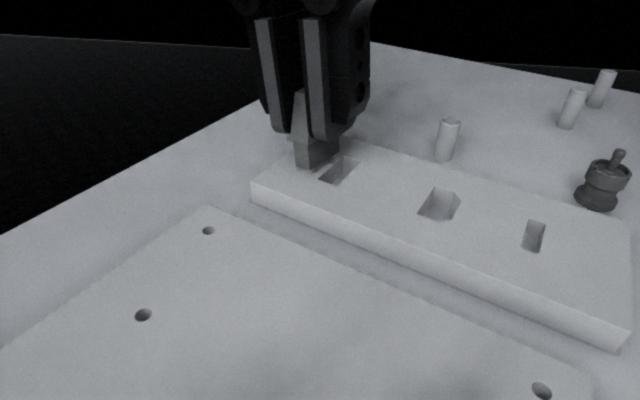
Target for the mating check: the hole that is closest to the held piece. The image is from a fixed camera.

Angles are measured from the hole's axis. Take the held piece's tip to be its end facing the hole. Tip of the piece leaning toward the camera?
Yes
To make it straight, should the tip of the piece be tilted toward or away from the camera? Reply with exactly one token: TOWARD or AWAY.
AWAY
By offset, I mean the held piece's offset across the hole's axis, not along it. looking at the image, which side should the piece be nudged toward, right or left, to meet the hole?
right
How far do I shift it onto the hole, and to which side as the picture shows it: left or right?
8 mm to the right
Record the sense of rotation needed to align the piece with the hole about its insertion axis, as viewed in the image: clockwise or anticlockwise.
anticlockwise
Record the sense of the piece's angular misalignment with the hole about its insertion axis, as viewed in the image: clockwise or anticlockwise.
clockwise
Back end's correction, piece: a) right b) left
a
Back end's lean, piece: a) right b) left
b
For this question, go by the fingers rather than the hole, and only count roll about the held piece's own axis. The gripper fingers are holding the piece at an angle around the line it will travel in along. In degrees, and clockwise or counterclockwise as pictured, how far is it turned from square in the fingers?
6.3 degrees, clockwise
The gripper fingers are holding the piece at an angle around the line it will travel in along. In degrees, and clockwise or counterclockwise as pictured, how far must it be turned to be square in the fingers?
6.3 degrees, counterclockwise
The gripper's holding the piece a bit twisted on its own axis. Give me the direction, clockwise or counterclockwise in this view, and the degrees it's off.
Clockwise, 6.3°
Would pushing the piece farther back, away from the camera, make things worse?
Yes
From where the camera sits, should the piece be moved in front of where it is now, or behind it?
in front
